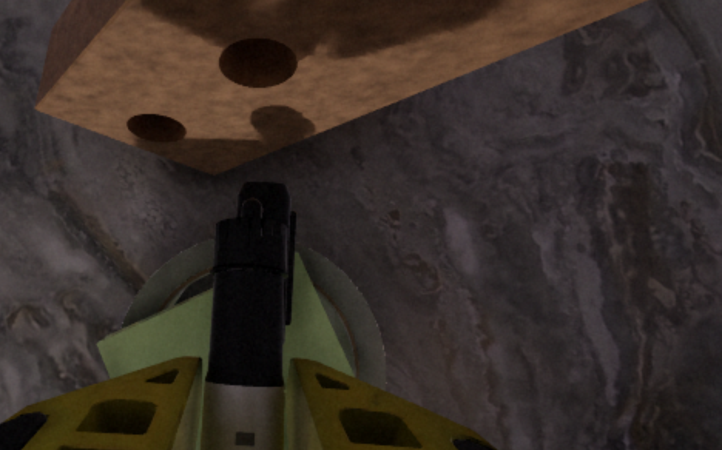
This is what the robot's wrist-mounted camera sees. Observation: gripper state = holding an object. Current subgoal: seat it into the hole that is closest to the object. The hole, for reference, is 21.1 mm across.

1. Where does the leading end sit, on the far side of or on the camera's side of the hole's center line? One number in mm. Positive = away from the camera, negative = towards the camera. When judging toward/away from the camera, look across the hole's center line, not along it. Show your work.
Leading end at (252, 198), hole at (257, 65)
Gap along the axis ≈ 38.8 mm
Pushed straight in, it lands at (258, 60)
Its miss has a component of 4.5 px towards the camera
Scale that way ≈ 2.38 px/mm
Offset = 4.5 / 2.38 = 1.9 mm
Answer: -1.9
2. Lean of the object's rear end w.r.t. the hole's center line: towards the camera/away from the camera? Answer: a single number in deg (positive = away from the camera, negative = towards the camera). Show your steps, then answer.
If it were straight, the object would be seen about 71° from end-on
It's seen about 70° from end-on
Its rear end leans 71 - 70 = 1° towards the camera, so its leading end points away from the camera
Answer: -1
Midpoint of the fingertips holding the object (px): (244, 377)
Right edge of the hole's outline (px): (297, 66)
